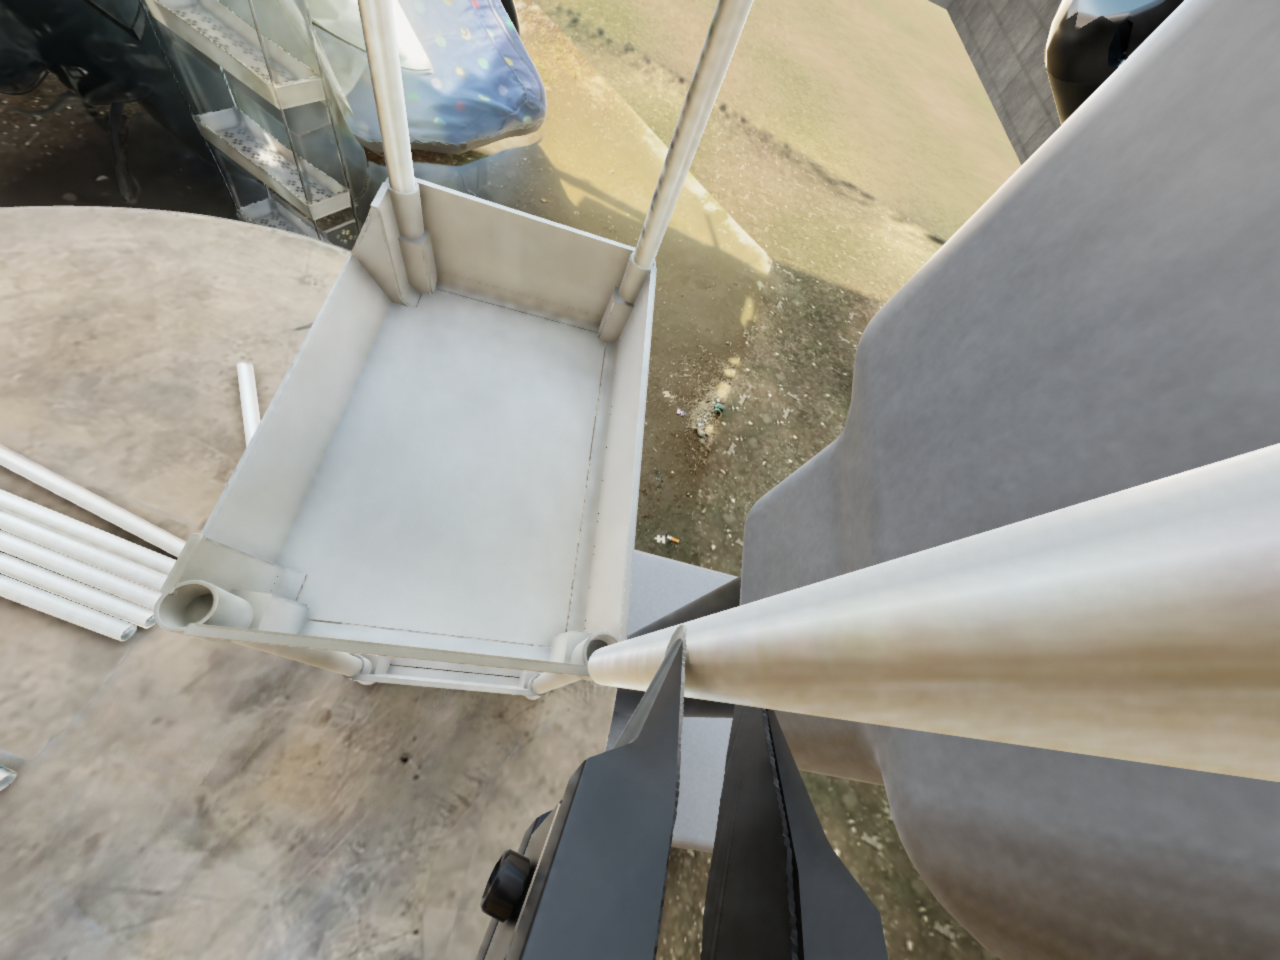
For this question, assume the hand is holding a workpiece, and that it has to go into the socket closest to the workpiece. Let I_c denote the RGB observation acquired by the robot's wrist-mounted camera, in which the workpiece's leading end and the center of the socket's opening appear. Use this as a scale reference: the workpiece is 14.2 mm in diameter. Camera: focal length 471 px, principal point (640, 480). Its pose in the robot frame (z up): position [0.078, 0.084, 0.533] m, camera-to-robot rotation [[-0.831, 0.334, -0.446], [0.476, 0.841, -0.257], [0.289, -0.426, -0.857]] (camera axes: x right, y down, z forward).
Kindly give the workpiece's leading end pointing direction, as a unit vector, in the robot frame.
[-0.08, -0.03, -1.00]

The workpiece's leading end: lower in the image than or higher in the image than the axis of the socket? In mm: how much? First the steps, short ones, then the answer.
Leading end at (605, 666), socket at (603, 653)
Gap along the axis ≈ 12.1 mm
Pushed straight in, it lands at (598, 668)
Its miss has a component of 15.6 px down in the image
Scale that way ≈ 2.51 px/mm
Offset = 15.6 / 2.51 = 6.2 mm
Answer: Lower, 6.2 mm

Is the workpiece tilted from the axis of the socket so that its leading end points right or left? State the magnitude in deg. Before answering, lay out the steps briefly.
Leading end at (605, 666)
50 mm back along its center line: (632, 663)
If it were straight, that would be at (641, 651)
The difference has a component of 8.7 px left
At about 3.13 px/mm, that's 8.7 / 3.13 = 2.8 mm
Its tail end leans asin(2.8 / 50) = 3° that way, so its leading end points right
Answer: Right, 3°

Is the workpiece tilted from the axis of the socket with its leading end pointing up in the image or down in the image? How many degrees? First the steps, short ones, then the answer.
Leading end at (605, 666)
50 mm back along its center line: (632, 663)
If it were straight, that would be at (641, 651)
The difference has a component of 12.1 px down in the image
At about 3.47 px/mm, that's 12.1 / 3.47 = 3.5 mm
Its tail end leans asin(3.5 / 50) = 4° that way, so its leading end points up in the image
Answer: Up, 4°

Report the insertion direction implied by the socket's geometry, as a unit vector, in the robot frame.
[0.00, 0.00, -1.00]

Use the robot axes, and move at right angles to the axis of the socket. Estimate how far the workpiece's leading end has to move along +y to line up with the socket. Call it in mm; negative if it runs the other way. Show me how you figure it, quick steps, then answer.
Move right ≈ 2.0 mm, along [-0.87, 0.50, 0.00]
Move down in the image ≈ -6.2 mm, along [0.50, 0.87, 0.00]
y: 2.0 × 0.5 + -6.2 × 0.87 = -4.4 mm
Answer: -4.4

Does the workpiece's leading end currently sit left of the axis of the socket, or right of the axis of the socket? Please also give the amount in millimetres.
Left, 2.0 mm

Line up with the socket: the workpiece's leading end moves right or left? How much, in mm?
Right, 2.0 mm
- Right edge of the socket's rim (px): (620, 653)
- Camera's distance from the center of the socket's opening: 21.6 cm
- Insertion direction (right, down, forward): [-0.29, 0.43, 0.86]
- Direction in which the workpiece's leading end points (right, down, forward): [-0.23, 0.37, 0.90]
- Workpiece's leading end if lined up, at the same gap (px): (610, 649)
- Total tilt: 5°
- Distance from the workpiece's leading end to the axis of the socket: 6.5 mm
